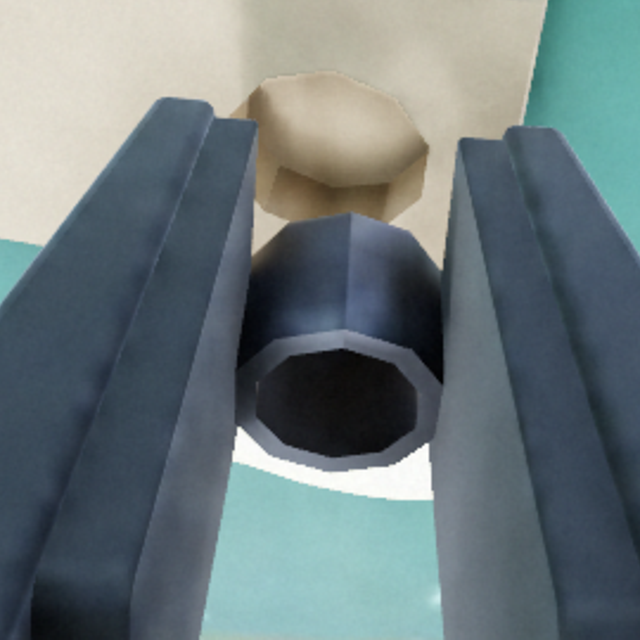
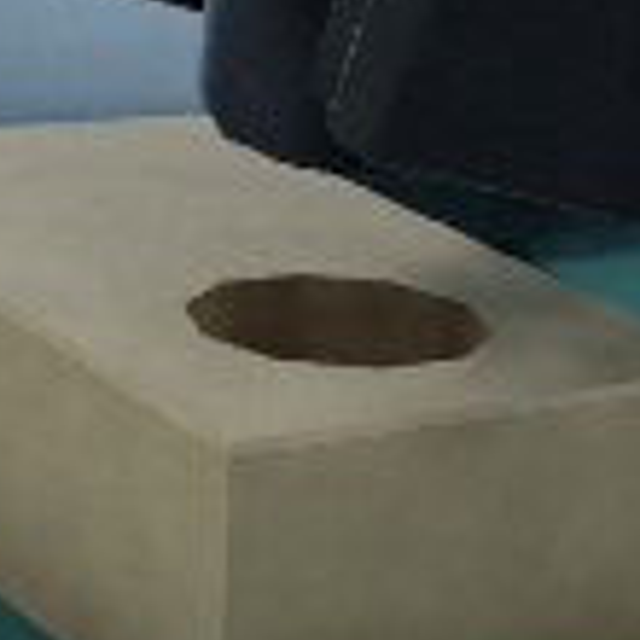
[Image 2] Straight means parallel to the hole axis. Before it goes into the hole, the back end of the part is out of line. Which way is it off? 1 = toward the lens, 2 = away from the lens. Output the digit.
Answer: 1
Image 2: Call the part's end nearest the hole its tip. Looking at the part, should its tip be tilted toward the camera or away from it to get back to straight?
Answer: toward
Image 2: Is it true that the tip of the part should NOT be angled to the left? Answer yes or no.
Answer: yes
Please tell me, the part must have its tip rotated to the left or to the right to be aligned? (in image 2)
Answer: To the right.
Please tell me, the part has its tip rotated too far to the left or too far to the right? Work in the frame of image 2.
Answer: Too far to the left.
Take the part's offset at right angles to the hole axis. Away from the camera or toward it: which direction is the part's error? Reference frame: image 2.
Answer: Toward the camera.
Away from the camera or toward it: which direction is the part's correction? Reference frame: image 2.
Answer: Away from the camera.
